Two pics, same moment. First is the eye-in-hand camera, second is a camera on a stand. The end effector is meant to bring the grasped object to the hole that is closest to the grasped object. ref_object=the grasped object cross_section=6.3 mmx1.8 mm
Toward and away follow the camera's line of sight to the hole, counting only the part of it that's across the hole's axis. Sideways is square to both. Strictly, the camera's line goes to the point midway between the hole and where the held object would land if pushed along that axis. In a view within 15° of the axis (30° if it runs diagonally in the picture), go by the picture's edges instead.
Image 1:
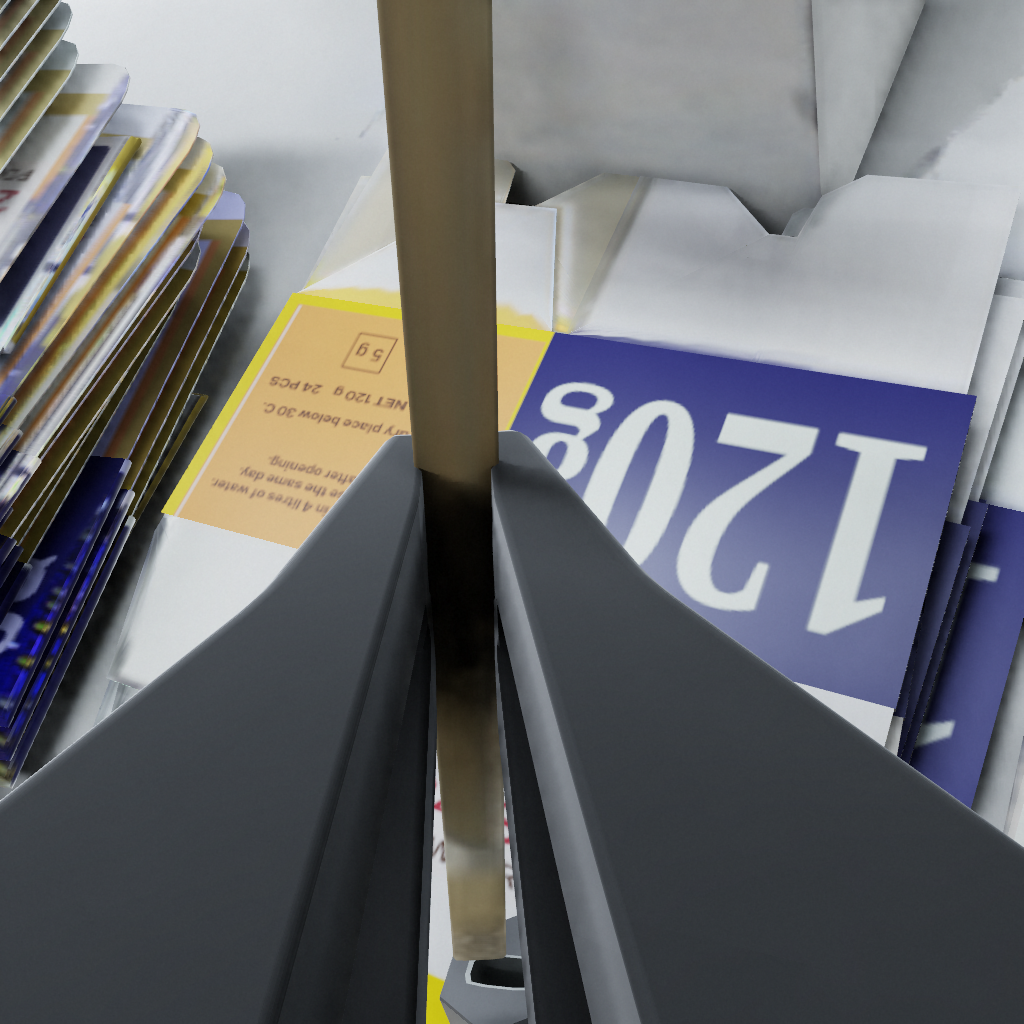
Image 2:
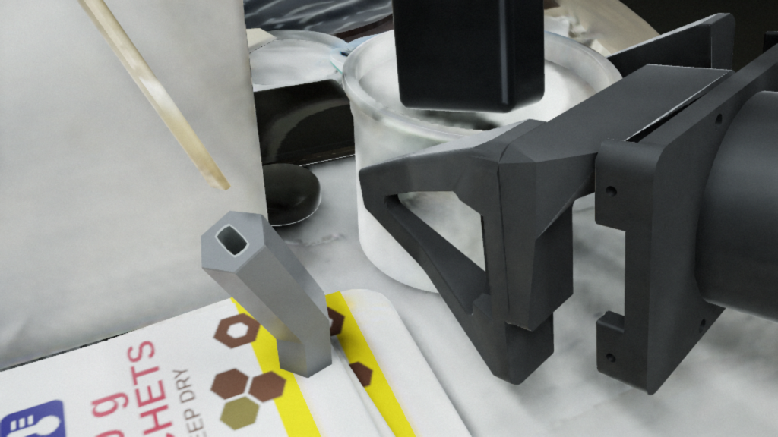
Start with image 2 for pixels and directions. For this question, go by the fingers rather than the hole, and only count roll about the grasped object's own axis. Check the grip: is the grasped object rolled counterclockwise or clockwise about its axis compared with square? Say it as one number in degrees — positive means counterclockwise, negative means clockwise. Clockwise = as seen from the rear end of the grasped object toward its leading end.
0
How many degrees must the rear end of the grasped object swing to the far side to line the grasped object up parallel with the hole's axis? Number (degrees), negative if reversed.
-14
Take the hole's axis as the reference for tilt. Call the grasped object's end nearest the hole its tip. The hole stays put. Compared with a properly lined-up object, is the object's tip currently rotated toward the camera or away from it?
The tip is rotated 14° toward the camera.
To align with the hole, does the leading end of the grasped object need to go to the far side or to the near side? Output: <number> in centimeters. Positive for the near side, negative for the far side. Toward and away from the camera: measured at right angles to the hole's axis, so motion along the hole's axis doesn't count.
0.19
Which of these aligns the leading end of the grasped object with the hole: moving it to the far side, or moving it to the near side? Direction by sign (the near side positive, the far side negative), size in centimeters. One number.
0.19
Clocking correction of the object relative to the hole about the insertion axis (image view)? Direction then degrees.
CW 17 deg
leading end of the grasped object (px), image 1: (479, 952)
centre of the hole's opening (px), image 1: (503, 971)
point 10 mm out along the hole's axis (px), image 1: (485, 923)
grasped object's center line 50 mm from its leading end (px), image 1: (466, 679)
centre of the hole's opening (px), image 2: (231, 240)
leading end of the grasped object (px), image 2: (220, 186)
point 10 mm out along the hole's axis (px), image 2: (209, 215)
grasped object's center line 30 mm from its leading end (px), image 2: (135, 65)
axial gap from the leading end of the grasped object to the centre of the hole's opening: 1.27 cm
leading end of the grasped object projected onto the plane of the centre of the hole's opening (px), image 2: (248, 218)
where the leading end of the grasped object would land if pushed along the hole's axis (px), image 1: (503, 1014)
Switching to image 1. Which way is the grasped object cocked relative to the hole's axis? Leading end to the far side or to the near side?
far side
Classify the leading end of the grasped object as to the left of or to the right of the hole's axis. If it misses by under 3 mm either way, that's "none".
none
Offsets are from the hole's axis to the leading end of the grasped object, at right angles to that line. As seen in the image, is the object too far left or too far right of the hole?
Too far left
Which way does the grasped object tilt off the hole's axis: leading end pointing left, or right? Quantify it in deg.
left, 9 degrees
